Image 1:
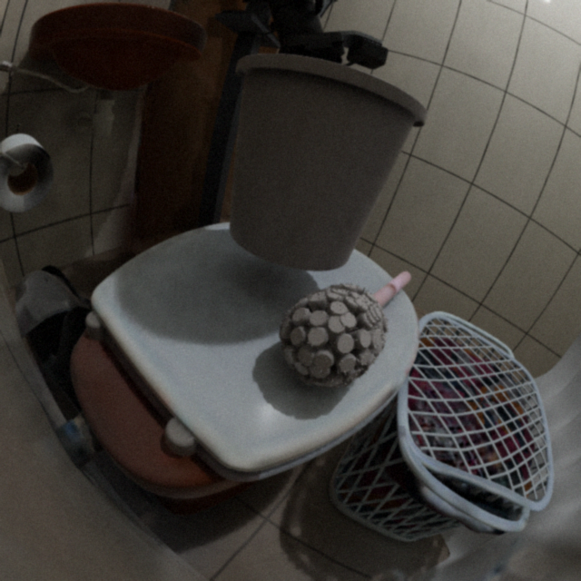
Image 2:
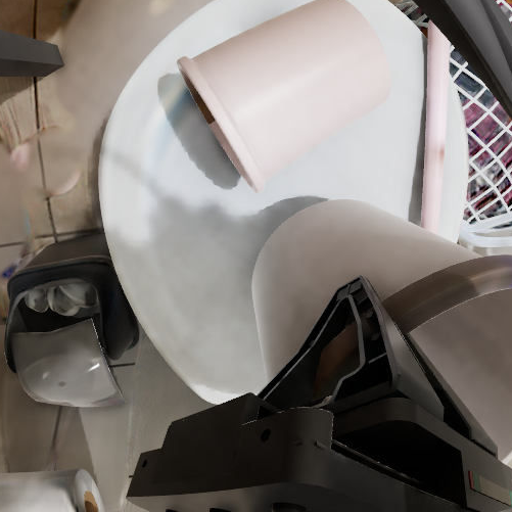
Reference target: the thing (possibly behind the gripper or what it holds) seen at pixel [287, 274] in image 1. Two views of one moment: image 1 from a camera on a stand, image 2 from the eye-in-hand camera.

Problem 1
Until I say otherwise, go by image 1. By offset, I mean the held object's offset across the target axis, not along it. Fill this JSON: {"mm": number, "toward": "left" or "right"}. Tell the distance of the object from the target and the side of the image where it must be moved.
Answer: {"mm": 9, "toward": "right"}
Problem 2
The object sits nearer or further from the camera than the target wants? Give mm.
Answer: Nearer, 18 mm.
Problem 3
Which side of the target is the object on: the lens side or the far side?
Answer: the lens side
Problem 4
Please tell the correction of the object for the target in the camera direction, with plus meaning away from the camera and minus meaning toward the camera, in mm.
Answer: +18 mm
